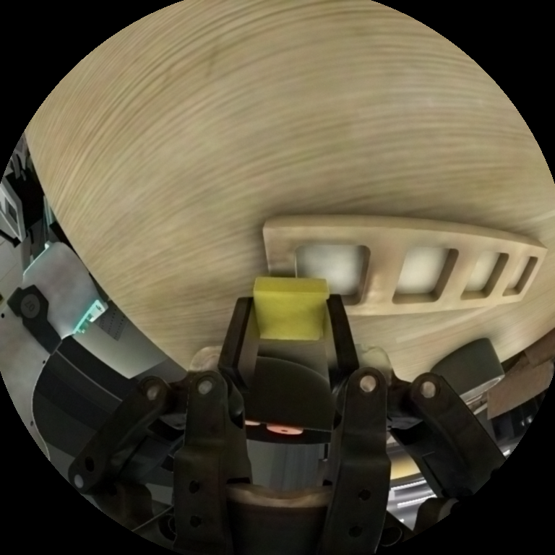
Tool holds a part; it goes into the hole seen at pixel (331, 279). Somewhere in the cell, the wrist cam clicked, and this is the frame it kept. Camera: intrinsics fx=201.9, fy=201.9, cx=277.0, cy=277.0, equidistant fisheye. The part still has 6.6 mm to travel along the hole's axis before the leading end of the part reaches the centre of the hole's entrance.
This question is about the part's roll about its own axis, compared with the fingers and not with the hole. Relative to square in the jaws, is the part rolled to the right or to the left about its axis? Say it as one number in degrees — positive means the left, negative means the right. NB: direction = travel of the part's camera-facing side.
-5.9
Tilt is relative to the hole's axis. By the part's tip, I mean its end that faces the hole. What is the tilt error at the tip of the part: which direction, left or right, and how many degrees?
Left, 4.0°
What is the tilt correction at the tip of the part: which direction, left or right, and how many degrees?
Right, 4.0°
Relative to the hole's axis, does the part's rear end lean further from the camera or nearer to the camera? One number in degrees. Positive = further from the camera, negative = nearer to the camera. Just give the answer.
-1.4
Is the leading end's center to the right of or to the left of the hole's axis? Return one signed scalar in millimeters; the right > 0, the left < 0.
-19.5
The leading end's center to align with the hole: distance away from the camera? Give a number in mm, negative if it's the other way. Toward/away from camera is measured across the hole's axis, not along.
-8.7
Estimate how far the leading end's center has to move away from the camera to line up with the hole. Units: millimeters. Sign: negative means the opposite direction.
-8.7
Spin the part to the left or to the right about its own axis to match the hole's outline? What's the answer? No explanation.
Left
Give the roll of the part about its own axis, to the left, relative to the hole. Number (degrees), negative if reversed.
-5.2
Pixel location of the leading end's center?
[290, 302]
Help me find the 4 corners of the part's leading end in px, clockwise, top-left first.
[256, 275], [326, 277], [317, 324], [260, 322]
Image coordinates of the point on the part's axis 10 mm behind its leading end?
[290, 318]
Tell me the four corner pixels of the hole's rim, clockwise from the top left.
[293, 245], [372, 245], [359, 305], [296, 306]
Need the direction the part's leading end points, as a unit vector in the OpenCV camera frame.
[0.05, -0.60, 0.80]
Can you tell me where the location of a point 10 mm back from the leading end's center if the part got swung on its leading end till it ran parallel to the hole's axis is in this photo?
[288, 319]
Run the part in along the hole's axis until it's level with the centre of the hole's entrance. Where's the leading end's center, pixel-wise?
[291, 293]
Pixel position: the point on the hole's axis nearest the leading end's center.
[332, 288]
